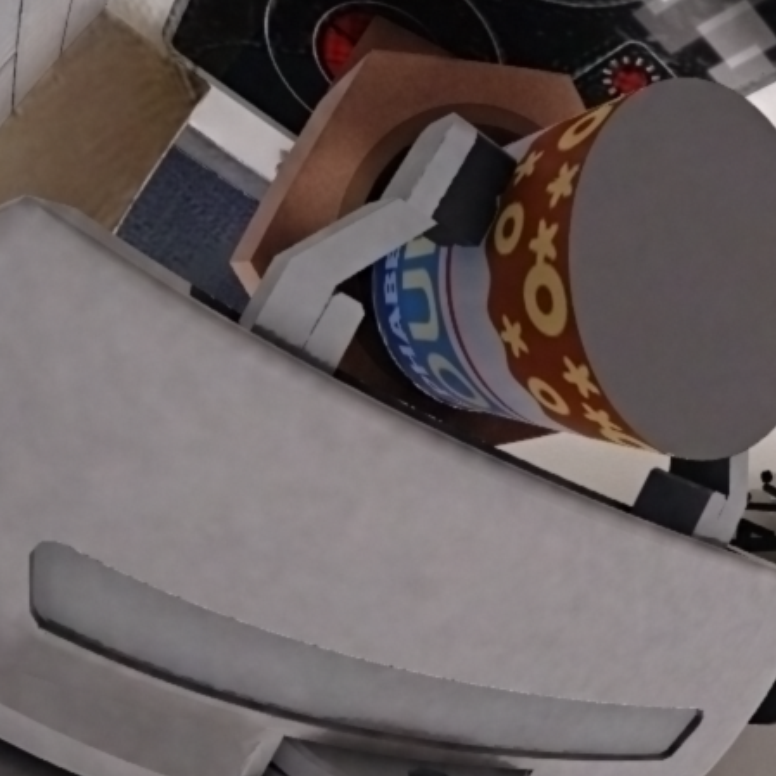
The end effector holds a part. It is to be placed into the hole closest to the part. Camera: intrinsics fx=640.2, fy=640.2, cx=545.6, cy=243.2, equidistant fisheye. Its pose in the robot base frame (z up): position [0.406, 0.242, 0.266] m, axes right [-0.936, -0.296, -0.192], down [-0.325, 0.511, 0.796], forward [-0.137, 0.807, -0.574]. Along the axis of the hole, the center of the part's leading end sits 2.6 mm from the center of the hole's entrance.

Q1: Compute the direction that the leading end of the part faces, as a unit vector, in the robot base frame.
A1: [0.38, 0.88, -0.29]
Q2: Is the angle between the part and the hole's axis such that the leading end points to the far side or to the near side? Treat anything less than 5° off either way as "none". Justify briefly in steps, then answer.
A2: If it were straight, the part would be seen about 28° from end-on
It's seen about 29° from end-on
Its back end leans 29 - 28 = 1° to the far side, so its leading end points to the near side
=> none
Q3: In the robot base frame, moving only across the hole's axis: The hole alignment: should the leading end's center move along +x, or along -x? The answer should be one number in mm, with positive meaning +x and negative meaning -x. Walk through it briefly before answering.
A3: Move toward the bottom of the picture ≈ -8.7 mm, along [-0.31, 0.48, 0.82]
Move to the far side ≈ -0.6 mm, along [-0.87, 0.21, -0.45]
x: -8.7 × -0.31 + -0.6 × -0.87 = 3.2 mm
=> 3.2
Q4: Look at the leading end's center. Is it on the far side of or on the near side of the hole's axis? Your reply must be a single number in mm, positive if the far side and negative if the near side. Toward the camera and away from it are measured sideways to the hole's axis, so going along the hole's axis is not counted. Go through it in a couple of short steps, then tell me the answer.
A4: Leading end at (489, 286), hole at (483, 254)
Gap along the axis ≈ 2.6 mm
Pushed straight in, it lands at (485, 286)
Its miss has a component of 1.9 px to the far side
Scale that way ≈ 3.31 px/mm
Offset = 1.9 / 3.31 = 0.6 mm
=> 0.6
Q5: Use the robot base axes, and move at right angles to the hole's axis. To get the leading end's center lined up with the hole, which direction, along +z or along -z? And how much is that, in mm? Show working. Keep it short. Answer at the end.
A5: Move toward the bottom of the picture ≈ -8.7 mm, along [-0.31, 0.48, 0.82]
Move to the far side ≈ -0.6 mm, along [-0.87, 0.21, -0.45]
z: -8.7 × 0.82 + -0.6 × -0.45 = -6.9 mm
=> 6.9 mm -z
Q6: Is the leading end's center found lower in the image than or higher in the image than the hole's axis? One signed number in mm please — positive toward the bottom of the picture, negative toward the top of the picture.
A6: 8.7
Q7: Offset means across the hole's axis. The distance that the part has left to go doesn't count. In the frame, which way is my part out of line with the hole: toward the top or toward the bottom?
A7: bottom
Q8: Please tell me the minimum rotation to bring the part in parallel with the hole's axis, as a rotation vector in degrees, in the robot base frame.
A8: [-3, 1, -1]
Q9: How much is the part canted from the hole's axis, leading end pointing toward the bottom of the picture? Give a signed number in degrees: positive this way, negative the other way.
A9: 4
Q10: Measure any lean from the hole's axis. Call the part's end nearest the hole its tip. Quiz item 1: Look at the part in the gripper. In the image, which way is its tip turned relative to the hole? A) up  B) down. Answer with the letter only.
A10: B
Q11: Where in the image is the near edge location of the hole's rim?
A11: (355, 250)
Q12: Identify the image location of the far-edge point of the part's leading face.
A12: (588, 286)
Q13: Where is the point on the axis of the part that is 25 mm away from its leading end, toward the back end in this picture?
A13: (542, 282)
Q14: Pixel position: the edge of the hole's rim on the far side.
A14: (589, 256)
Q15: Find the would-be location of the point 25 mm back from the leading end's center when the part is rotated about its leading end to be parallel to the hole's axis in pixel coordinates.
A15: (541, 289)
